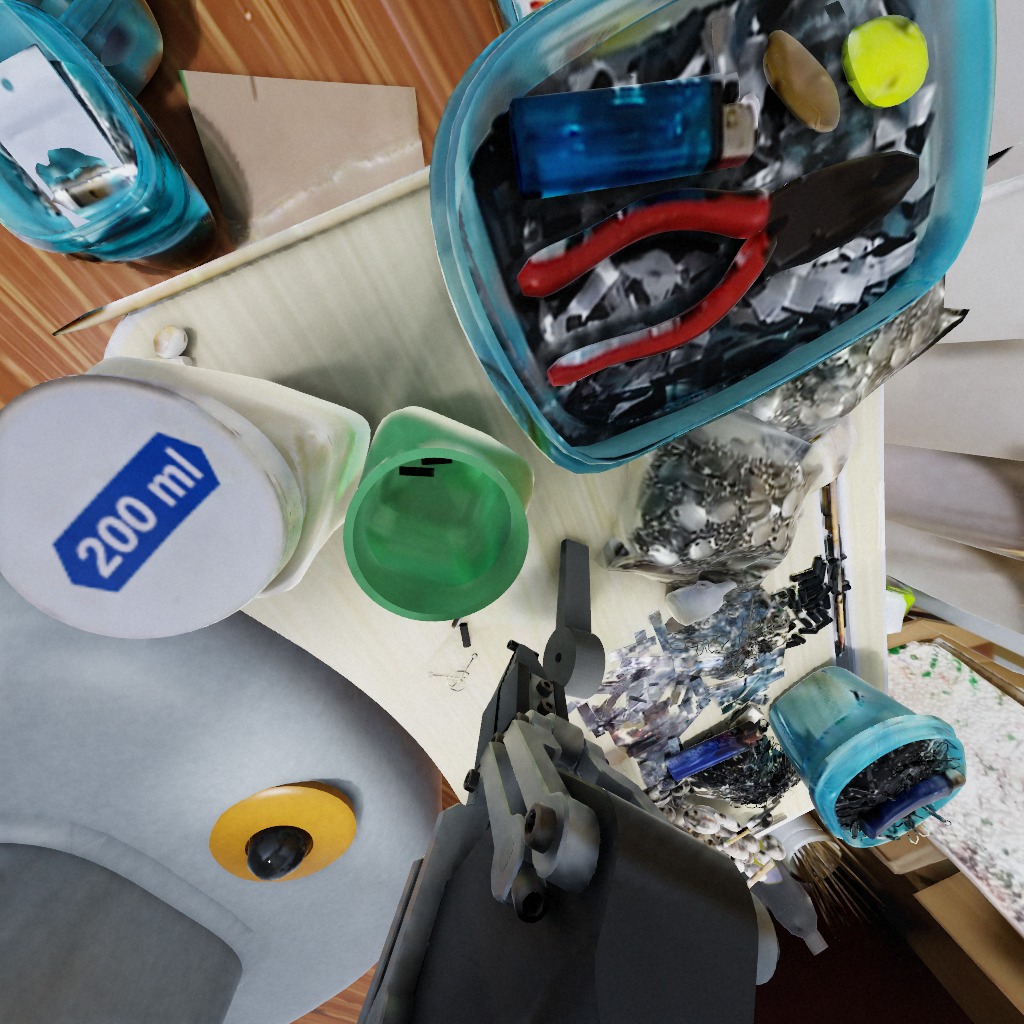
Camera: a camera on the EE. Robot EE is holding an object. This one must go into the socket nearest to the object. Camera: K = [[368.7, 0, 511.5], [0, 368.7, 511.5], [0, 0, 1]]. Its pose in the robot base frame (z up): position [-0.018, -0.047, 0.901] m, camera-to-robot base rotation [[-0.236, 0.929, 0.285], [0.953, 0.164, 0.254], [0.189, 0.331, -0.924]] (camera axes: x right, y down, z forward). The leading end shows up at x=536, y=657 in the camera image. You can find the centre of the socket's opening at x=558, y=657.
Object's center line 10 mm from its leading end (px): x=518, y=648
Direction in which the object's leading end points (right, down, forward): [0.85, 0.50, 0.18]
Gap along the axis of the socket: 16 mm
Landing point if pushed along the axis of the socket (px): x=565, y=664
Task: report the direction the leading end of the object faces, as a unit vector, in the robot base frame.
[0.32, 0.94, 0.16]
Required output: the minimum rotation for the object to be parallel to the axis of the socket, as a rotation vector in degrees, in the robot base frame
[-9, 2, 8]
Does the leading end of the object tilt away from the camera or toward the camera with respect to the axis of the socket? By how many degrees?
3.0° toward
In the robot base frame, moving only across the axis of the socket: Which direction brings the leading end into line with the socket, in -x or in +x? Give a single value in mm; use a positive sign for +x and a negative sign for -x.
3
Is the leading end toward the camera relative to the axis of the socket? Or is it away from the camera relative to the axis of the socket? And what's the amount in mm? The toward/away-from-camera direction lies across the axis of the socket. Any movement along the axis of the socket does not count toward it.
8 mm toward
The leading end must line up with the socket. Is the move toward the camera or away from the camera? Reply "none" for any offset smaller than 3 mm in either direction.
Away
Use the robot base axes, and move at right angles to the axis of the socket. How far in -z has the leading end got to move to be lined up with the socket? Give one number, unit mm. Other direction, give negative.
8
